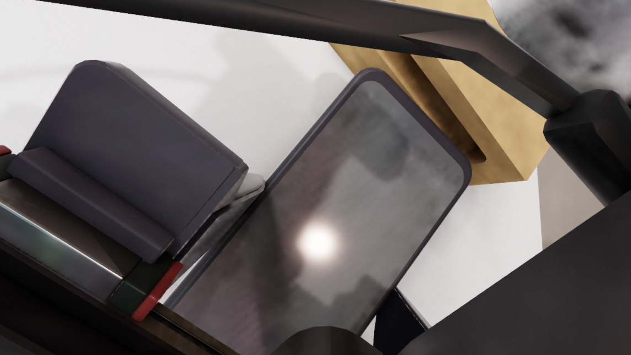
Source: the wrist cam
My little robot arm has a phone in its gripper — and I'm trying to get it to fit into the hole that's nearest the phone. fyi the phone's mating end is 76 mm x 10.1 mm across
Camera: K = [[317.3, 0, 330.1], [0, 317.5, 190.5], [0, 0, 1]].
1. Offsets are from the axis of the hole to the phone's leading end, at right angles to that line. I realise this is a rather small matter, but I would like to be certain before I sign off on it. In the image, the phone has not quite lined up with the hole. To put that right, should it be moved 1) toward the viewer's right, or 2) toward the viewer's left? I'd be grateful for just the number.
2
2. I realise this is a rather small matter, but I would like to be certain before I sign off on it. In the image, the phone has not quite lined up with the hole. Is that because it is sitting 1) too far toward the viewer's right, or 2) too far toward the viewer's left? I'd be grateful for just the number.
1
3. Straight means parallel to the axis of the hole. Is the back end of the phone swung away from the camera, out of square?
Yes
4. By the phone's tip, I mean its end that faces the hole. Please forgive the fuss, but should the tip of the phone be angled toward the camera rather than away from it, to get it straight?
No
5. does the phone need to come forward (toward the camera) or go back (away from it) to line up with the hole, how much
forward, 1.6 mm
